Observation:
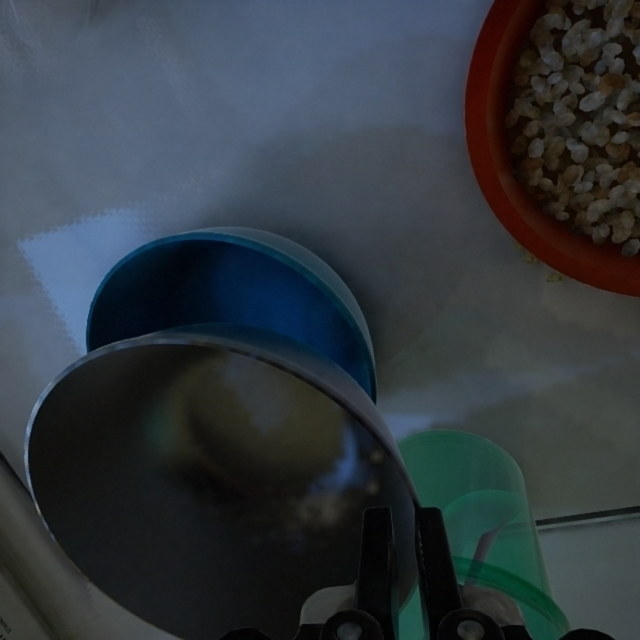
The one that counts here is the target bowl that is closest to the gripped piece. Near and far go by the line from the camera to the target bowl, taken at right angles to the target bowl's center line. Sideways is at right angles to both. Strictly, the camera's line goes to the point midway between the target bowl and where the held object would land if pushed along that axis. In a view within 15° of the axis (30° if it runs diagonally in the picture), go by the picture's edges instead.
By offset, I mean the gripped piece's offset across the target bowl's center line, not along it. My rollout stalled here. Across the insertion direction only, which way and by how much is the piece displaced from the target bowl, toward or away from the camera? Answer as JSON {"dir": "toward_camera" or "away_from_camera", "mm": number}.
{"dir": "away_from_camera", "mm": 5}
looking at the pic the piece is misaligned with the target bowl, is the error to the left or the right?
to the right
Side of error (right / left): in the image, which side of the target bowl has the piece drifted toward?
Right
